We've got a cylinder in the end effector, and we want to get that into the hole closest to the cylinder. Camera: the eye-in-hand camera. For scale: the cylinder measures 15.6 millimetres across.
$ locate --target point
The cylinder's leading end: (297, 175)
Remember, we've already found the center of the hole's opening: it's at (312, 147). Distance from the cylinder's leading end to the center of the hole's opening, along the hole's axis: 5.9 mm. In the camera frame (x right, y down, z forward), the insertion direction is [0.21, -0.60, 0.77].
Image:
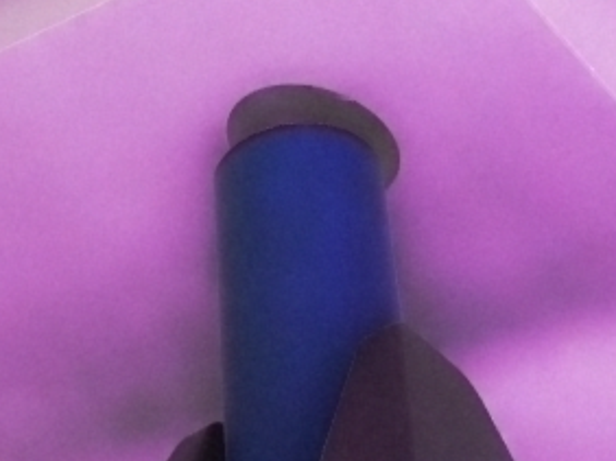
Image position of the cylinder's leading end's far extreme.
(282, 229)
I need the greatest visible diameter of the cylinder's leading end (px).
169 px
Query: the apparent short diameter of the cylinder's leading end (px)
110 px
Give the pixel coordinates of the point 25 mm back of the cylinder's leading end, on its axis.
(319, 416)
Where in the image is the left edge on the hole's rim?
(227, 121)
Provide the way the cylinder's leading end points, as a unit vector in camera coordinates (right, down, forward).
[-0.10, -0.61, 0.79]
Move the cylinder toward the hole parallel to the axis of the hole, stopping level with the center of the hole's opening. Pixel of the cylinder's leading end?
(312, 127)
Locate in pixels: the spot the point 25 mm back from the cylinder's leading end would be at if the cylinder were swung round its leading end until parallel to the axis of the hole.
(225, 412)
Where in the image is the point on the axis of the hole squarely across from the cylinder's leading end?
(297, 195)
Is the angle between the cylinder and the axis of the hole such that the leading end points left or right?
Left
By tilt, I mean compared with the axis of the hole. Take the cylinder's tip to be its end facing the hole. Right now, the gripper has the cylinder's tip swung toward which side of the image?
Left
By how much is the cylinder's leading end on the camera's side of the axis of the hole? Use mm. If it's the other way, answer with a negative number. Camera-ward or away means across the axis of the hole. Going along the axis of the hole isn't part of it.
2.9
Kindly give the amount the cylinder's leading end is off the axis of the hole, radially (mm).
2.9 mm
